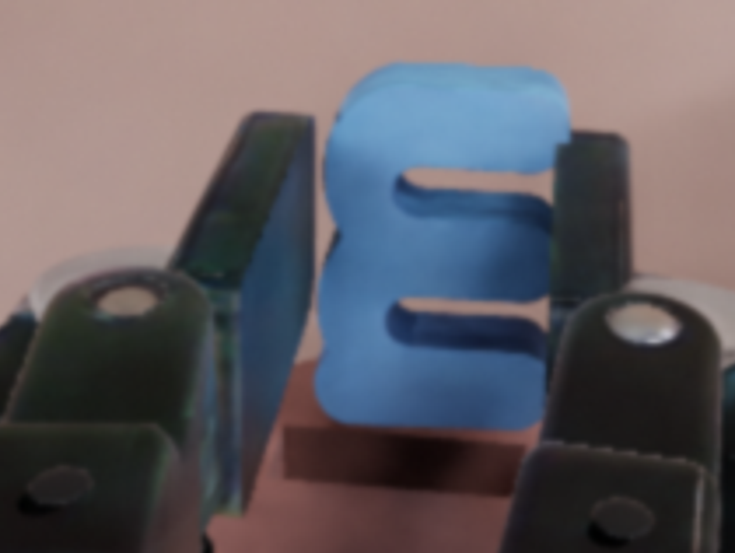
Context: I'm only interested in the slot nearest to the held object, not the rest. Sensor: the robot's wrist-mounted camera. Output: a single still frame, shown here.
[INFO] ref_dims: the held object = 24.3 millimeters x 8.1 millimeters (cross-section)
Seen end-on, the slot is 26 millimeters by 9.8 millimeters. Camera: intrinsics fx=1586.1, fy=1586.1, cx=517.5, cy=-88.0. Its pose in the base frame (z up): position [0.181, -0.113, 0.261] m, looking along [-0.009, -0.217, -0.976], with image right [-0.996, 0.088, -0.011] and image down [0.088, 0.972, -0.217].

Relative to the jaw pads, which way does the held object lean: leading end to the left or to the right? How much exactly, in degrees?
left, 2°
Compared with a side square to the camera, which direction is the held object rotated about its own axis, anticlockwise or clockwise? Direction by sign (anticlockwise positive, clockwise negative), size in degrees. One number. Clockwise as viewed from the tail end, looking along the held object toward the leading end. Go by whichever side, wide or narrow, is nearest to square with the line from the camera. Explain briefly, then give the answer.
Across its leading end, its midline runs from [326, 403] to [535, 417]
Square to the camera, that would run from [326, 404] to [535, 416]
So it's rolled about 2° clockwise
Final answer: -2
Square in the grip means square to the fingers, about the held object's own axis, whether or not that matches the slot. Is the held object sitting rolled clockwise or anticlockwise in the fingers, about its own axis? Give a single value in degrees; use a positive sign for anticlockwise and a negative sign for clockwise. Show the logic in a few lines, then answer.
Across its leading end, its midline runs from [326, 403] to [535, 417]
Square in the fingers, that would run from [327, 402] to [535, 418]
So it's rolled about 1° anticlockwise
Final answer: 1
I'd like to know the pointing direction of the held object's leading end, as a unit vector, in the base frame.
[0.16, 0.90, -0.41]
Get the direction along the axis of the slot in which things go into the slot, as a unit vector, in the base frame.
[0.15, 0.89, -0.44]
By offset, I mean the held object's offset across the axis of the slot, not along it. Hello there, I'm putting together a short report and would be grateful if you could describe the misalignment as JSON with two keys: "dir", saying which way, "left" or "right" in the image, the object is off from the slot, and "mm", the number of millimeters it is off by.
{"dir": "right", "mm": 3.0}
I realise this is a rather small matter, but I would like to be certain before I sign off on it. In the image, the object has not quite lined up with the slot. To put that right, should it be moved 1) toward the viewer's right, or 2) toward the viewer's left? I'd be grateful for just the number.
2
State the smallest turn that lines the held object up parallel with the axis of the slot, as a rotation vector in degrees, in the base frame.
[-1, 0, 0]
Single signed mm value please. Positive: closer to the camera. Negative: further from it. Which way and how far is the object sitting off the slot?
-1.5
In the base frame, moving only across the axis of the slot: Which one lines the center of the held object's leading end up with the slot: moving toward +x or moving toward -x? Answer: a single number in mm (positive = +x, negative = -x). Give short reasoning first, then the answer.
Move to the right ≈ -3.0 mm, along [-0.99, 0.13, -0.07]
Move further from the camera ≈ -1.5 mm, along [0.00, -0.44, -0.90]
x: -3.0 × -0.99 + -1.5 × 0.0 = 3.0 mm
Final answer: 3.0
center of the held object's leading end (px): [431, 410]
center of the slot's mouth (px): [399, 460]
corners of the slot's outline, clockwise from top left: [283, 425], [526, 444], [523, 499], [265, 477]
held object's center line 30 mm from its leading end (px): [449, 136]
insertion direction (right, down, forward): [-0.06, 0.97, 0.23]
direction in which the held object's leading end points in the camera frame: [-0.07, 0.98, 0.21]
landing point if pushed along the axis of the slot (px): [428, 454]
